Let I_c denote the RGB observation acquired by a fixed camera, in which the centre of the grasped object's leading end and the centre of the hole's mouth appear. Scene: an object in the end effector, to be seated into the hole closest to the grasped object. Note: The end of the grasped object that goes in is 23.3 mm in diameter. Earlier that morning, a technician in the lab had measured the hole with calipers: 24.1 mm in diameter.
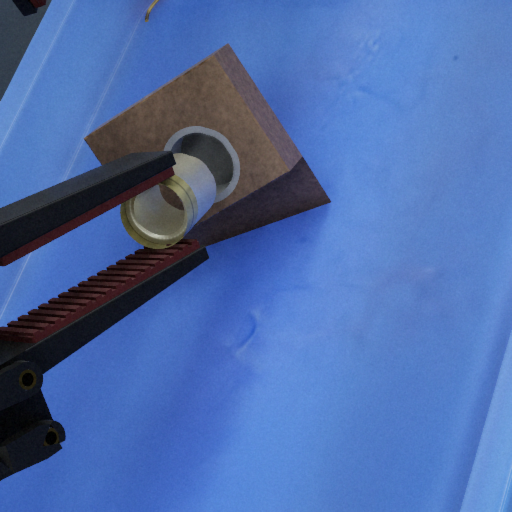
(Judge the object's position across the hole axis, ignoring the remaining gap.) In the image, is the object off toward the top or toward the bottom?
Top

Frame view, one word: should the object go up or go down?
down

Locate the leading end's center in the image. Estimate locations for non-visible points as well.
(183,185)

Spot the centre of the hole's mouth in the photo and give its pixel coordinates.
(200,165)

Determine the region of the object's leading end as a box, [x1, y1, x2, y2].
[151, 153, 216, 218]

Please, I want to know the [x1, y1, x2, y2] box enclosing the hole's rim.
[168, 132, 233, 197]

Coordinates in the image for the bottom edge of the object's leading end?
(184,218)

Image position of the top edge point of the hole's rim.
(200,132)

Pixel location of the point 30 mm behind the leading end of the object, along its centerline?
(153,215)

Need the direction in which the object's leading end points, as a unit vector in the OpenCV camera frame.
[0.28, -0.36, 0.89]

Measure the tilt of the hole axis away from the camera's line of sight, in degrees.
26.1°

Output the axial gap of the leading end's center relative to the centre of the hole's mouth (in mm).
26.3 mm

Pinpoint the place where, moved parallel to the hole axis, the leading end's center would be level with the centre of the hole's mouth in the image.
(207,161)

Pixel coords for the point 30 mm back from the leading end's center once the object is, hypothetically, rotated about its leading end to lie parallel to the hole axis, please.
(154,216)
